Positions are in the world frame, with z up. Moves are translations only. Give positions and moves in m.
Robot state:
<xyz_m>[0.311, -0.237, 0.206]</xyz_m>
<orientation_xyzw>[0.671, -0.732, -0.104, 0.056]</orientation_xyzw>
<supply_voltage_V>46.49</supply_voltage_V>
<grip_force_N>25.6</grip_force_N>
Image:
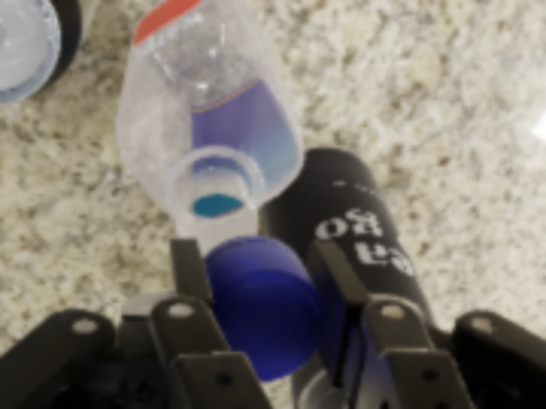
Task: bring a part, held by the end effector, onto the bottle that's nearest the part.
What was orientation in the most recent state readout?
[0.671, -0.732, -0.104, 0.056]

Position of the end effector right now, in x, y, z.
[0.311, -0.237, 0.206]

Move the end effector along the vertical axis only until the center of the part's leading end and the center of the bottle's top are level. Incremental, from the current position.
[0.000, 0.000, -0.033]
